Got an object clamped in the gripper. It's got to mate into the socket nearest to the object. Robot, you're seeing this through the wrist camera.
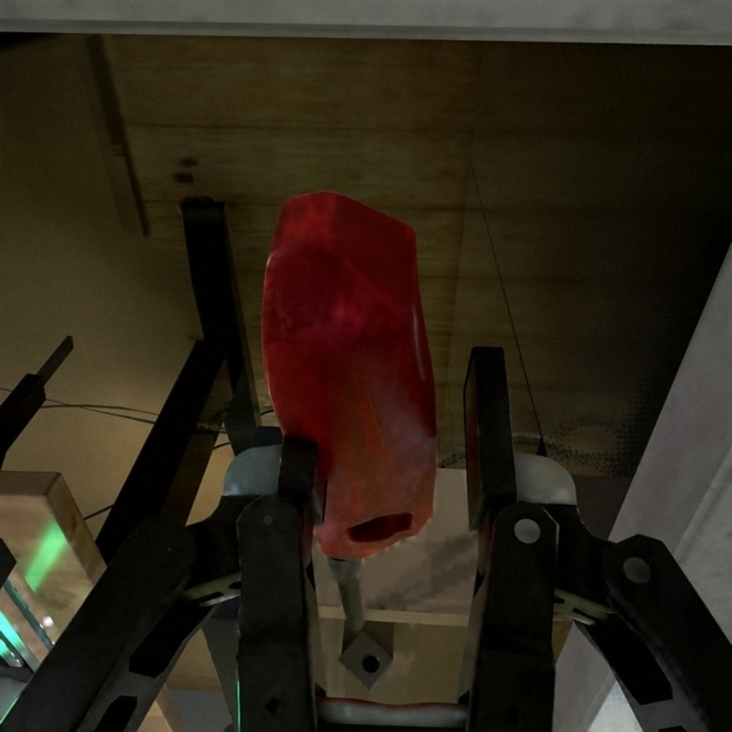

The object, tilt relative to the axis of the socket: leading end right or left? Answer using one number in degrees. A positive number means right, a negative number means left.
-1
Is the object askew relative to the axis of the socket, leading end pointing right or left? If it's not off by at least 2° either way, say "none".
none
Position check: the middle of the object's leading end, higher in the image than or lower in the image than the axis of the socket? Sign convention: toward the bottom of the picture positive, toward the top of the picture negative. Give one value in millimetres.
0.7
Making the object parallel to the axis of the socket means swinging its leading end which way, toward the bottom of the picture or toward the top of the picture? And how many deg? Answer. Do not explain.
0°
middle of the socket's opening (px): (370, 662)
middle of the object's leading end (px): (355, 621)
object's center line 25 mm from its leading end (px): (354, 611)
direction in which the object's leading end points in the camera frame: [0.02, 0.58, 0.82]
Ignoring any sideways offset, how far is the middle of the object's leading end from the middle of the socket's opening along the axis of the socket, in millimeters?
Can't tell exactly when looking along the axis: probably 127 to 179 mm. A side view would settle it.
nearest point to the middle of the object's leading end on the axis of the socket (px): (364, 620)
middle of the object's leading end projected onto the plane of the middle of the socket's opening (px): (364, 663)
